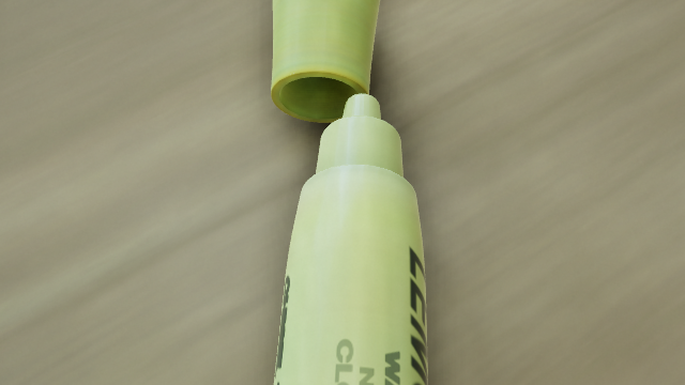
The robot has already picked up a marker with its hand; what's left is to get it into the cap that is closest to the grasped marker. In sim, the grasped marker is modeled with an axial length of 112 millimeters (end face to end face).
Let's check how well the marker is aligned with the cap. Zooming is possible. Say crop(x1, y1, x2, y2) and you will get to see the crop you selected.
crop(240, 50, 520, 330)
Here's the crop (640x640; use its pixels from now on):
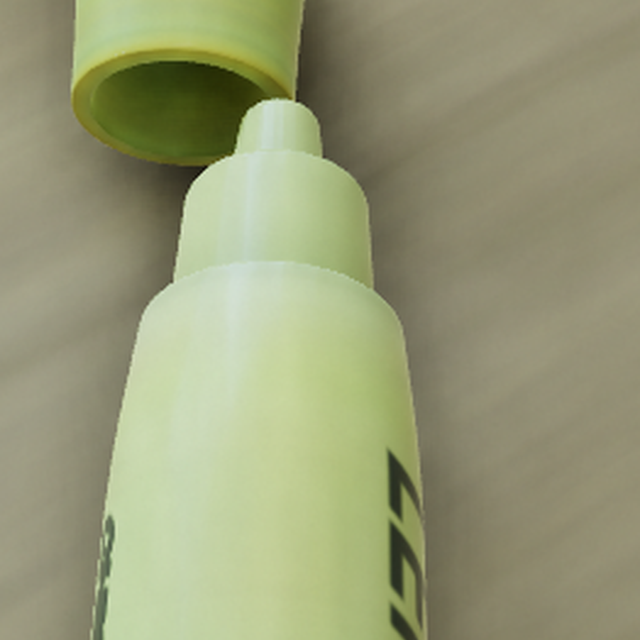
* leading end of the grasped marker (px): (280, 103)
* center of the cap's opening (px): (182, 111)
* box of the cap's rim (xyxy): [91, 61, 273, 156]
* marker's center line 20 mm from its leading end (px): (270, 350)
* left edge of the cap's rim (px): (90, 107)
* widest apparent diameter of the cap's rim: 183 px
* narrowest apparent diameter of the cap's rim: 95 px
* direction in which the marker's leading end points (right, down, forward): [0.05, -0.82, 0.57]
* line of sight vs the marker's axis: 47°
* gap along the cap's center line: 1 mm
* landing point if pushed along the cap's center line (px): (281, 85)
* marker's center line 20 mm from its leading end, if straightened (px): (271, 379)
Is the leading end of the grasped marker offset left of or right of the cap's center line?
right
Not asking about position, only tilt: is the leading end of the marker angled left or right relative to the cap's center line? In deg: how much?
1° right
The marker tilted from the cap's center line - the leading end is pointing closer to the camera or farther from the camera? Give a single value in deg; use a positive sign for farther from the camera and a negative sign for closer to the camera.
11
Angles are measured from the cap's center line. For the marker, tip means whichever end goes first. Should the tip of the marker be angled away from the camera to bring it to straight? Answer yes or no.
no
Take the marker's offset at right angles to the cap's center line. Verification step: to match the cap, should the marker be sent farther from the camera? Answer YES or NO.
YES
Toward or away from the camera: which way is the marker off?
Toward the camera
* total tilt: 11°
